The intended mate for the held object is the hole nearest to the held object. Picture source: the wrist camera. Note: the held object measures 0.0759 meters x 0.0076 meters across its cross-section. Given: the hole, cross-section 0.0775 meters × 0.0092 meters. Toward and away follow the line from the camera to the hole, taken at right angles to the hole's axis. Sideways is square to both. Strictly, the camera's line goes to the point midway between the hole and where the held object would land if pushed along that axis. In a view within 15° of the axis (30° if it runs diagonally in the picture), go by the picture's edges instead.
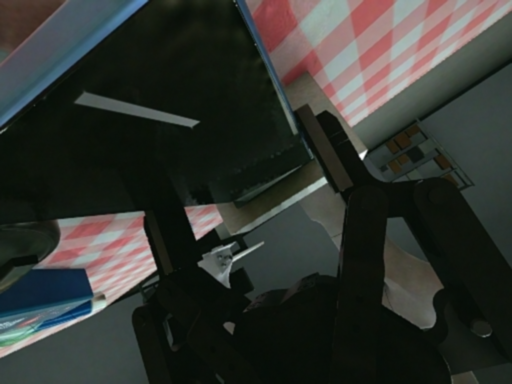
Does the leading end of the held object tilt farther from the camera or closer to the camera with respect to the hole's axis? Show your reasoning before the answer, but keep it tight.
Leading end at (268, 177)
50 mm back along its center line: (248, 173)
If it were straight, that would be at (244, 167)
The difference has a component of 5.0 px closer to the camera
At about 1.54 px/mm, that's 5.0 / 1.54 = 3.2 mm
Its rear end leans asin(3.2 / 50) = 4° that way, so its leading end points farther from the camera
=> farther
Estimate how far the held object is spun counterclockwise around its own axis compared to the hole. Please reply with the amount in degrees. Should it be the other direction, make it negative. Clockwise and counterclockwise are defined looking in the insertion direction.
-6
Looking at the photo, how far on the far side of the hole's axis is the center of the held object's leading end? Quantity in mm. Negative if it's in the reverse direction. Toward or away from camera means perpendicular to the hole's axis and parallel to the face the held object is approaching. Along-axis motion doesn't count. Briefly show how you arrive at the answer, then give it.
Leading end at (268, 177), hole at (272, 180)
Gap along the axis ≈ 1.1 mm
Pushed straight in, it lands at (268, 178)
Its miss has a component of 4.2 px farther from the camera
Scale that way ≈ 1.18 px/mm
Offset = 4.2 / 1.18 = 3.6 mm
=> 3.6
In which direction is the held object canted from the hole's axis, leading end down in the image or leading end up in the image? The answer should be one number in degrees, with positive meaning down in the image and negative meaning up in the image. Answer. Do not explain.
-3
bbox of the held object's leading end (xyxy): [233, 155, 306, 198]
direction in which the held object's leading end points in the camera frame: [0.30, 0.00, 0.96]
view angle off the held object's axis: 14°
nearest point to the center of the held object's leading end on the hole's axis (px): (272, 180)
